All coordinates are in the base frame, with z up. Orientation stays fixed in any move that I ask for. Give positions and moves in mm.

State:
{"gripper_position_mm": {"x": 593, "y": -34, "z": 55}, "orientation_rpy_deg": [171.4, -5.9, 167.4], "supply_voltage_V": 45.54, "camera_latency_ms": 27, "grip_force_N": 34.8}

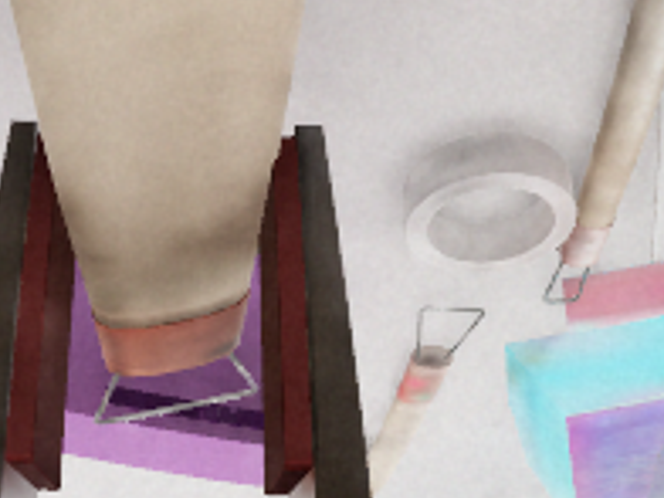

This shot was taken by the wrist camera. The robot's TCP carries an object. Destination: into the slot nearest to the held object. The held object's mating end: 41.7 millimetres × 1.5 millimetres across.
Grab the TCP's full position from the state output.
{"x": 593, "y": -34, "z": 55}
